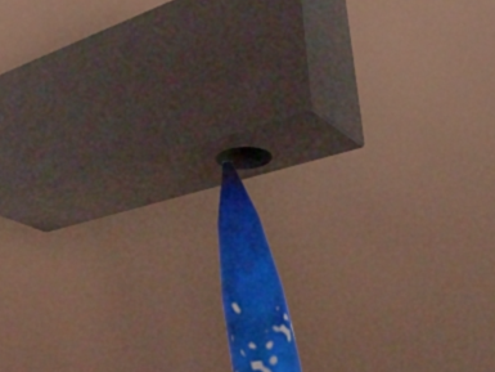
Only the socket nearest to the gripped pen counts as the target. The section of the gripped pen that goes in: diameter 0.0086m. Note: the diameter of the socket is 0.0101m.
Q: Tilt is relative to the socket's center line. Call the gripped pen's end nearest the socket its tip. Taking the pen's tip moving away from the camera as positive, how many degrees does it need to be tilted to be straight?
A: 16°
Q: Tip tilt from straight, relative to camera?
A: 16° toward the camera.
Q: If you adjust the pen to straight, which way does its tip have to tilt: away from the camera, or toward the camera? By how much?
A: Away from the camera, 16 degrees
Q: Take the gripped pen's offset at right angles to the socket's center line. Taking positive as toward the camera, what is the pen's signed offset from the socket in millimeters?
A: +2.9 mm
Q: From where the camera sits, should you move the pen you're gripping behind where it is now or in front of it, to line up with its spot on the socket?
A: Behind
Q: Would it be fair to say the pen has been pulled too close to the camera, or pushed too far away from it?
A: pulled
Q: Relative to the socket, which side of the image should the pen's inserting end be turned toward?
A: Right
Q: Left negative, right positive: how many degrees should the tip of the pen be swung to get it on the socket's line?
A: 8°
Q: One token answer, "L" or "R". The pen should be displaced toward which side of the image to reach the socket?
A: R
